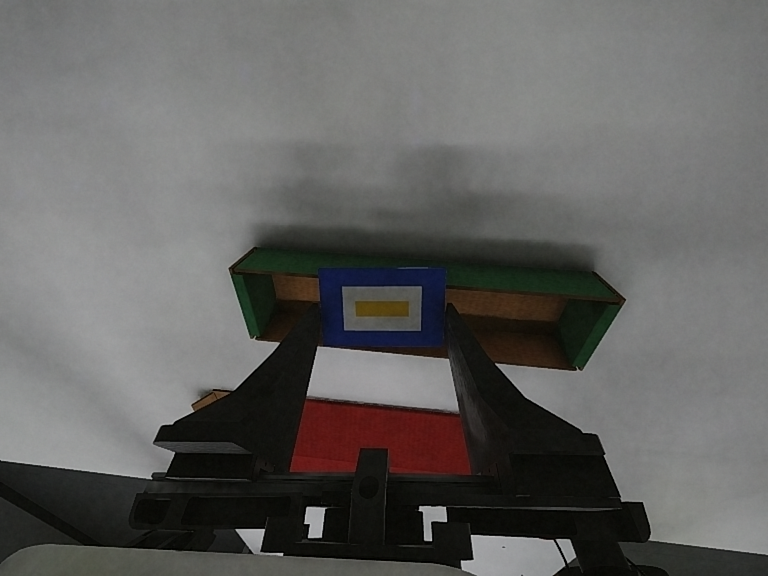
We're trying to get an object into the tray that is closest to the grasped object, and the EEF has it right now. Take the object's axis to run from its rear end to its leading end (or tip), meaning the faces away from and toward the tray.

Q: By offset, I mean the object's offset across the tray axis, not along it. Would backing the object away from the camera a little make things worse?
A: No
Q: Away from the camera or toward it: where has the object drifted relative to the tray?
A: Toward it
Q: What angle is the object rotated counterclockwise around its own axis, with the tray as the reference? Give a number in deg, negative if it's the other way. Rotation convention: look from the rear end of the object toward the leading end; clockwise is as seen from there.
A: 4
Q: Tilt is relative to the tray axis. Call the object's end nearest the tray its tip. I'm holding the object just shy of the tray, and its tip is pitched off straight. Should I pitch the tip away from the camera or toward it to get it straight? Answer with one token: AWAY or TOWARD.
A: TOWARD
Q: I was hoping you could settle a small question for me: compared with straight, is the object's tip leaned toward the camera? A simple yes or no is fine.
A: No
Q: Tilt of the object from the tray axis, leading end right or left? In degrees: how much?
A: Left, 2°
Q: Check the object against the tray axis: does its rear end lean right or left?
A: Right
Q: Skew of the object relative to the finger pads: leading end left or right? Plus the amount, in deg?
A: Hard to tell from this view: probably between 5° left and 40° right. I'd look again from closer, or from another side.
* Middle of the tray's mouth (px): x=413, y=322
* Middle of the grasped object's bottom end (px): x=382, y=307
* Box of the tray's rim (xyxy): [241, 271, 610, 368]
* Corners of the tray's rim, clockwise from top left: x=241, y=271, x=610, y=301, x=571, y=368, x=260, y=338
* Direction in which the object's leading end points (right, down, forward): [0.04, -0.24, 0.97]
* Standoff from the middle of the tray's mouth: 11.2 mm
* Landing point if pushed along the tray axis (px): x=384, y=296
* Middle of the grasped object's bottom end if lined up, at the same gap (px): x=413, y=334
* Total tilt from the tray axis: 20°
